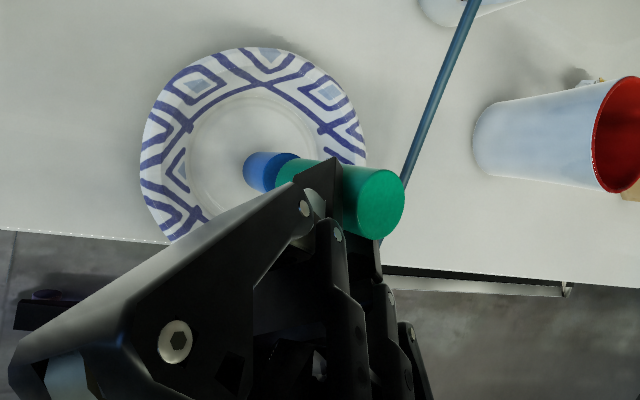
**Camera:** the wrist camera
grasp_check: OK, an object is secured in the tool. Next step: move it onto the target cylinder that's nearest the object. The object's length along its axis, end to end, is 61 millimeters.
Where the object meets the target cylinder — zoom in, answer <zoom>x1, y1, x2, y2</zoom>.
<zoom>210, 50, 420, 260</zoom>
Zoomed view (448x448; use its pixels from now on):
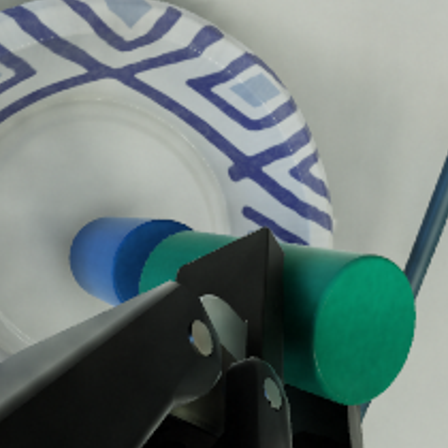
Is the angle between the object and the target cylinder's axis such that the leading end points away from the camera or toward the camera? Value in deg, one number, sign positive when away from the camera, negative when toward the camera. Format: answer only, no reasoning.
-13.1
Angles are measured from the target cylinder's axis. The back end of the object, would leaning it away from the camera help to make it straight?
No
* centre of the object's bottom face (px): [186, 286]
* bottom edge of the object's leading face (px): [172, 341]
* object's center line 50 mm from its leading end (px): [327, 321]
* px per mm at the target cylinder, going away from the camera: 3.5
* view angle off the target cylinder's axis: 19.4 deg
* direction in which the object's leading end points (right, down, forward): [-0.61, -0.17, 0.78]
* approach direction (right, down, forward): [-0.41, -0.14, 0.90]
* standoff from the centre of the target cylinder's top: 17.7 mm
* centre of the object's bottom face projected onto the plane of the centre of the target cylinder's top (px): [163, 280]
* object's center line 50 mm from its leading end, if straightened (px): [280, 313]
